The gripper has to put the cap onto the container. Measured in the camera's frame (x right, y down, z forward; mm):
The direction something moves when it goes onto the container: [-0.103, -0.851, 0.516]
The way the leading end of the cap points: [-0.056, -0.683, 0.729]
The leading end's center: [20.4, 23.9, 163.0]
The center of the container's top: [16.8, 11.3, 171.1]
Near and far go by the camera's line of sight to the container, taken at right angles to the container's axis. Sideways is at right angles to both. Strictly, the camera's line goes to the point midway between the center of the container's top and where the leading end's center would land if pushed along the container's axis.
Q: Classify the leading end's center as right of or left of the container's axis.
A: right

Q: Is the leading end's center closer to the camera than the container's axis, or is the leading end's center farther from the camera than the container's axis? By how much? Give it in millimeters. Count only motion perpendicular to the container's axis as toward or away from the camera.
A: 0.0 mm

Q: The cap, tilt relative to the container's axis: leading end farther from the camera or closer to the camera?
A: farther
